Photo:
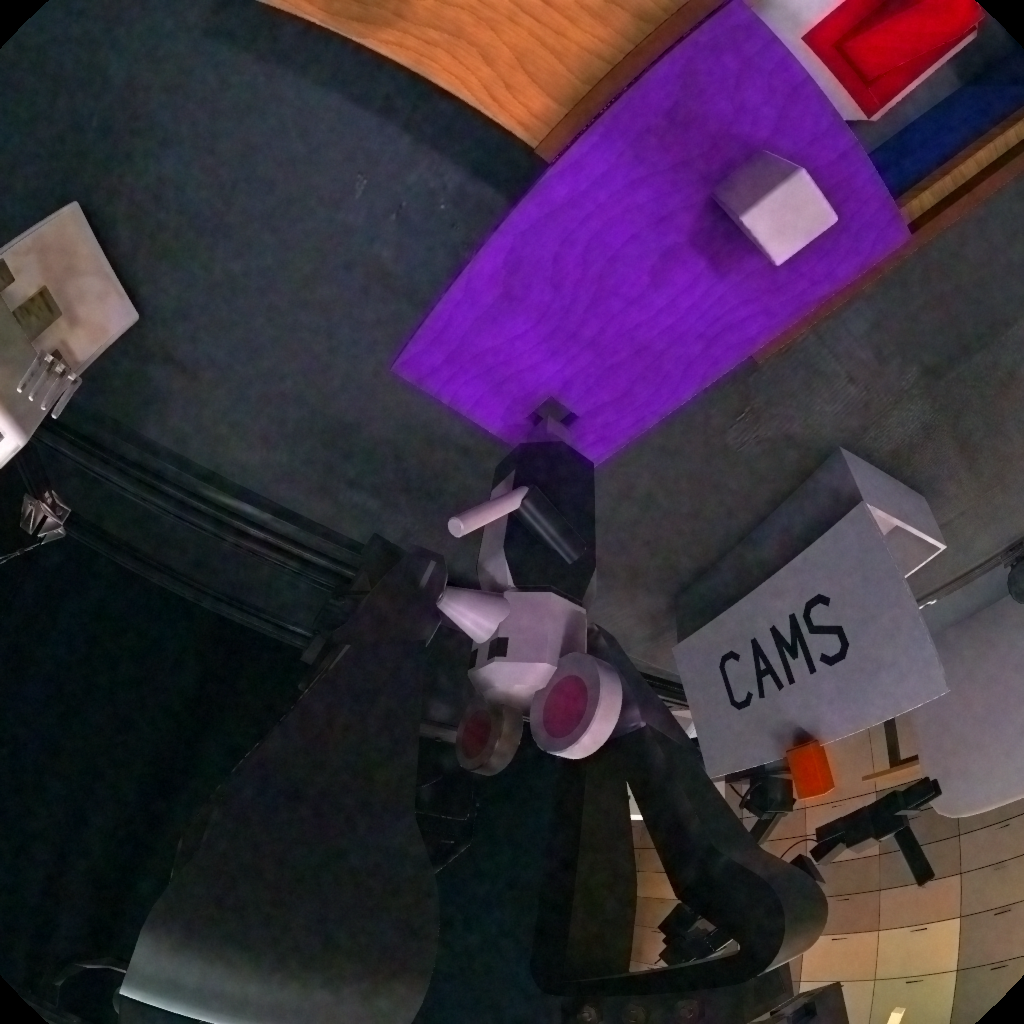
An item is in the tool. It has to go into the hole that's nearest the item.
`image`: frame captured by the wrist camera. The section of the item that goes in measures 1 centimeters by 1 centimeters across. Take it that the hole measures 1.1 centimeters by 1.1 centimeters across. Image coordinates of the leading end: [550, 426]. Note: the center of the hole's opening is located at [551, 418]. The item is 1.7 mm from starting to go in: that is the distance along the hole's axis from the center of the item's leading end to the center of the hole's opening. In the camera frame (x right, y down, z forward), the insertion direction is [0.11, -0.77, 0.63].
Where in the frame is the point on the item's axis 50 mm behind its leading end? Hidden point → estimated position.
[540, 554]
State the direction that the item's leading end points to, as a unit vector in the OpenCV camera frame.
[0.11, -0.72, 0.68]
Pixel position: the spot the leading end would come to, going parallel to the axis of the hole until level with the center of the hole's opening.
[550, 423]
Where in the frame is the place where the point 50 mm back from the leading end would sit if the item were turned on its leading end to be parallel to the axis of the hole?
[538, 563]
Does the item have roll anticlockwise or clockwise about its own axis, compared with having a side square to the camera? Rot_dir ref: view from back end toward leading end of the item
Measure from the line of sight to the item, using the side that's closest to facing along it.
Clockwise
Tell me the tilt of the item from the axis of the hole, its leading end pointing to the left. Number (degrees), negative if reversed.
0
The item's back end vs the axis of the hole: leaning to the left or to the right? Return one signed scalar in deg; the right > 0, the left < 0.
0
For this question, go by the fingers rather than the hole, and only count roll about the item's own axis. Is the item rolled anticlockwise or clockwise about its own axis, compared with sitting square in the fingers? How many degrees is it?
0 deg
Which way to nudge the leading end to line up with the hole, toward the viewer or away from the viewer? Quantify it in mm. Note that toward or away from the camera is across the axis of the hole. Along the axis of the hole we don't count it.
Toward, 2.1 mm
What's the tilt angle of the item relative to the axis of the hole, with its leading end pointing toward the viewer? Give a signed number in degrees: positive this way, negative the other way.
-4
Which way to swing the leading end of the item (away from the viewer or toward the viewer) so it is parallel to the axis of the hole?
Toward
